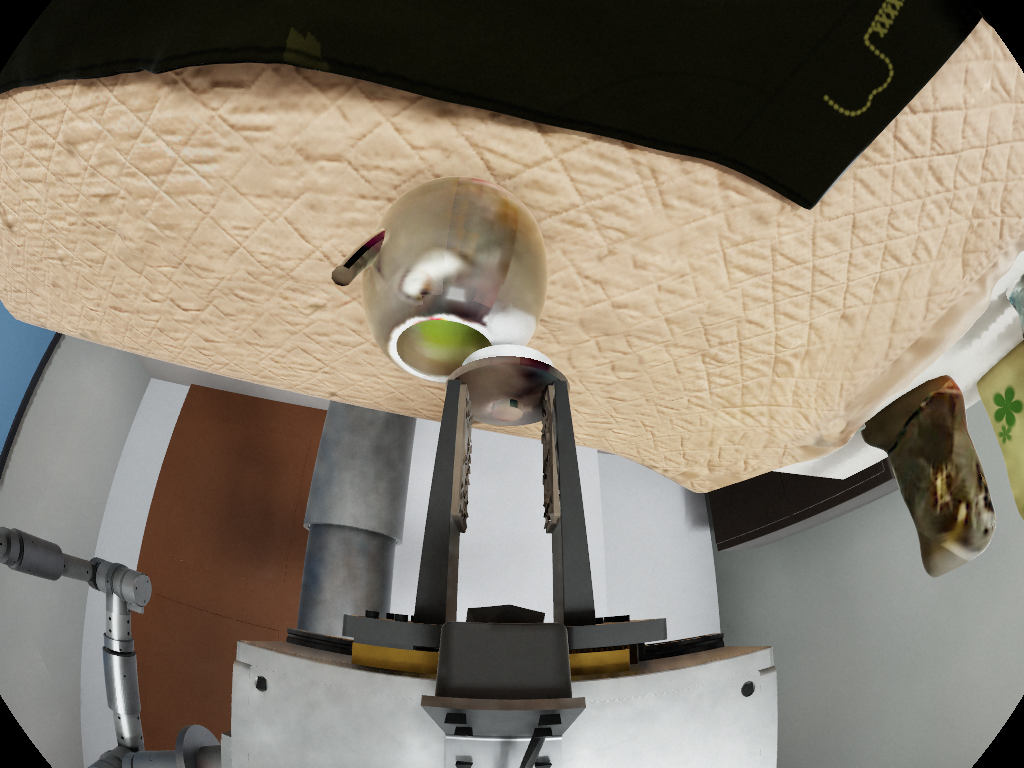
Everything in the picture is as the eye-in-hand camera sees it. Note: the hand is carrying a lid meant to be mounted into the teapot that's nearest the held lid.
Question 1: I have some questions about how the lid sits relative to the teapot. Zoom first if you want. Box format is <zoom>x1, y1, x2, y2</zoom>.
<zoom>310, 220, 650, 560</zoom>
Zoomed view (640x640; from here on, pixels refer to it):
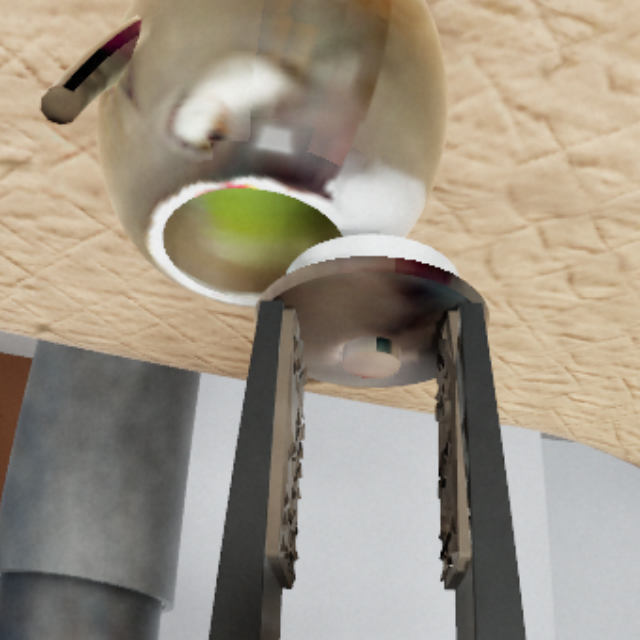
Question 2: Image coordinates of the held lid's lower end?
(372, 288)
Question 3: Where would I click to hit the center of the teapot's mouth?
(253, 249)
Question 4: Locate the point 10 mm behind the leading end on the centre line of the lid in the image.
(371, 331)
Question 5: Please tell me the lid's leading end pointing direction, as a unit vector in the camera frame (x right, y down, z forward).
[0.01, -0.85, 0.53]
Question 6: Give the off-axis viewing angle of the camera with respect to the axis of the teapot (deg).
53.6
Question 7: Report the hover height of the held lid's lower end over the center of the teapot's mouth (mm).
11.1
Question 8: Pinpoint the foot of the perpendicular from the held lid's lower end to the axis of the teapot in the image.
(248, 292)
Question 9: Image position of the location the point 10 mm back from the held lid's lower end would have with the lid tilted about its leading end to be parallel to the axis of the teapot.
(371, 331)
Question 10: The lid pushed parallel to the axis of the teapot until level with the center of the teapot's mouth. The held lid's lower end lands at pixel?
(373, 244)
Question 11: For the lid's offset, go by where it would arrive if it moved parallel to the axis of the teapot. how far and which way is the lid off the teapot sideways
25.1 mm right
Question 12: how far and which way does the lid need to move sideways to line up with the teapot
25.1 mm left
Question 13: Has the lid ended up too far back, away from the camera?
No
